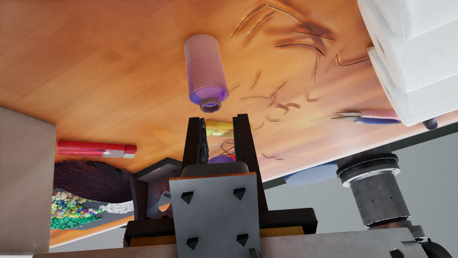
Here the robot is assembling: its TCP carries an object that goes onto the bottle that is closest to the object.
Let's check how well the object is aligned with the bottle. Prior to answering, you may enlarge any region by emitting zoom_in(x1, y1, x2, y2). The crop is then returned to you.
zoom_in(170, 100, 280, 210)
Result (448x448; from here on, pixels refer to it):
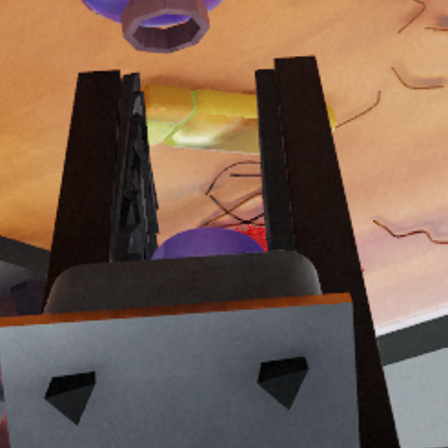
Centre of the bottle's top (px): (167, 31)
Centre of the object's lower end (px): (209, 263)
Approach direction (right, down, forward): [-0.15, -0.88, 0.45]
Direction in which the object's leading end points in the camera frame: [-0.04, -0.59, 0.80]
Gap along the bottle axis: 36 mm
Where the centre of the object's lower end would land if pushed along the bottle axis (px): (177, 56)

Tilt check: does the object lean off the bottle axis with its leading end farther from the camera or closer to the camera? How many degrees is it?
27 degrees farther

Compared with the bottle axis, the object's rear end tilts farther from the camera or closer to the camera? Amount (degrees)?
27 degrees closer

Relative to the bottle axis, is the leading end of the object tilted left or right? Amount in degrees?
5 degrees right

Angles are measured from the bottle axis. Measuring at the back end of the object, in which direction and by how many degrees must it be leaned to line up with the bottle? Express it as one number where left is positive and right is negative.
-5°

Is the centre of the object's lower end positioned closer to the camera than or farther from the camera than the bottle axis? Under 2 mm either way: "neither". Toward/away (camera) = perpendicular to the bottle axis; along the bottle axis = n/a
Farther

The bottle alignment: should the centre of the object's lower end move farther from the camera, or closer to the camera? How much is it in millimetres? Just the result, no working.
8 mm closer
